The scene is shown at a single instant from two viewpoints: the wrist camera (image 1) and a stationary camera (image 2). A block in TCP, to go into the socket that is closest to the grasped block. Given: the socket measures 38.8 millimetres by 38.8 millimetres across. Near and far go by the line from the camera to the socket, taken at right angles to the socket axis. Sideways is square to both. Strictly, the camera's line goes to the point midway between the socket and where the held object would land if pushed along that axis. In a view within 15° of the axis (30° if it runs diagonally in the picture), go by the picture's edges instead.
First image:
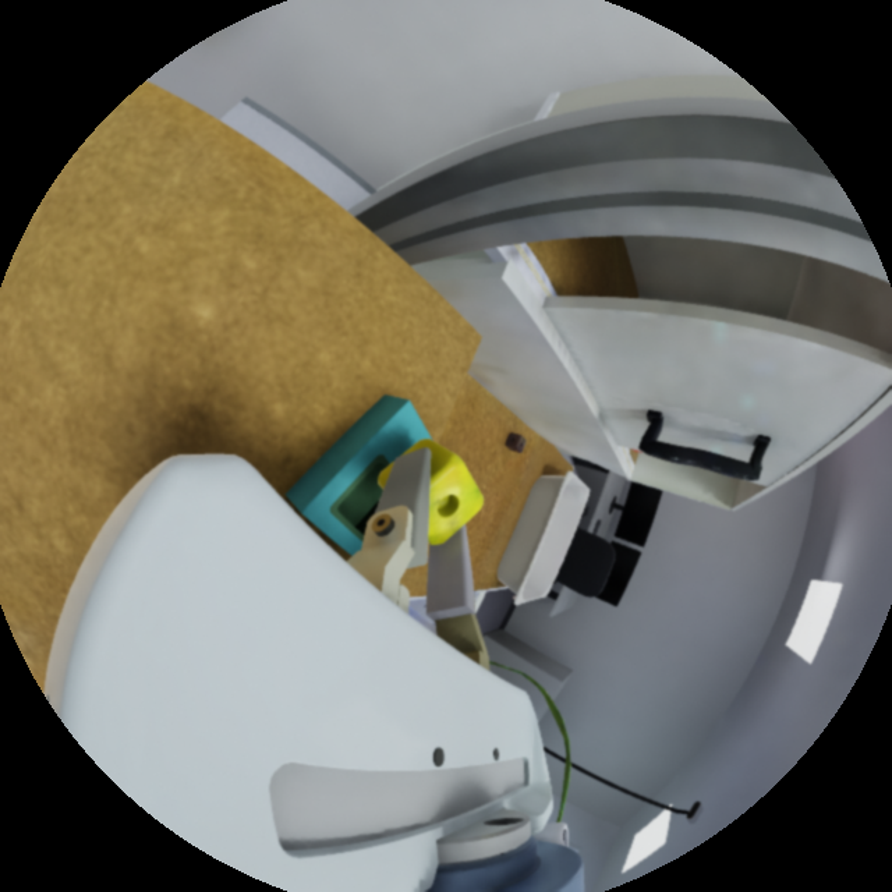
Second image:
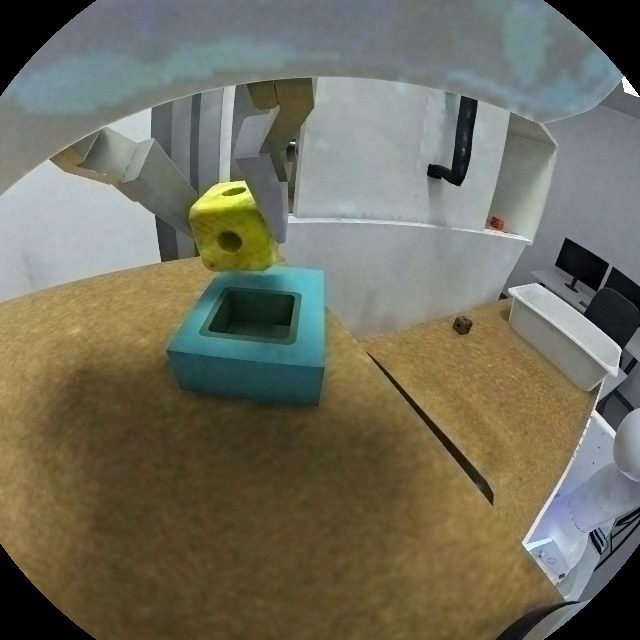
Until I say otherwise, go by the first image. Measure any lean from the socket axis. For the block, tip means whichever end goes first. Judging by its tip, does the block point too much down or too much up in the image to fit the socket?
up
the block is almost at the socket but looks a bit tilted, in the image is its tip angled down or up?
its tip is angled up.
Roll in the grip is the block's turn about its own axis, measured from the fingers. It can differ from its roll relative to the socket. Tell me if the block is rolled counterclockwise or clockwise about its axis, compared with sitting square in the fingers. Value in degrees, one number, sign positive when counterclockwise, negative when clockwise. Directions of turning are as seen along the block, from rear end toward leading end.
2
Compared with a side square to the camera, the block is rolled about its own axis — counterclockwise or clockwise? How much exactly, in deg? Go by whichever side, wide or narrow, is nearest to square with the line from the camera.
Clockwise, 11°
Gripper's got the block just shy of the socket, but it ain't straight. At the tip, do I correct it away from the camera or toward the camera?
Toward
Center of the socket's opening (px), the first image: [375, 503]
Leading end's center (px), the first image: [414, 477]
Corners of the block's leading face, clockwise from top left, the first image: [373, 476], [424, 434], [451, 478], [406, 517]
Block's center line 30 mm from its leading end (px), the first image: [441, 500]
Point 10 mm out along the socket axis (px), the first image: [384, 509]
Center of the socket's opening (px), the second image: [254, 311]
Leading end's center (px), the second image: [246, 253]
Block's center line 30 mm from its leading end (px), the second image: [236, 203]
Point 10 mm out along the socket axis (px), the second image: [253, 294]
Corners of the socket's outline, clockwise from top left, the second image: [229, 290], [295, 295], [288, 339], [206, 331]
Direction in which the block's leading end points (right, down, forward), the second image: [0.01, 0.68, 0.74]
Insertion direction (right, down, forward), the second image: [-0.10, 0.81, 0.58]
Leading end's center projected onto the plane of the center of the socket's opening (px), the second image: [247, 288]
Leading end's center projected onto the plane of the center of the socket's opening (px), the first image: [392, 466]
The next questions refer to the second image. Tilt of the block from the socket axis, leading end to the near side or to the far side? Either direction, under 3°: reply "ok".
Far side
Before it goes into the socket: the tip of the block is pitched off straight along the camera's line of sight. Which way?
Away from the lens
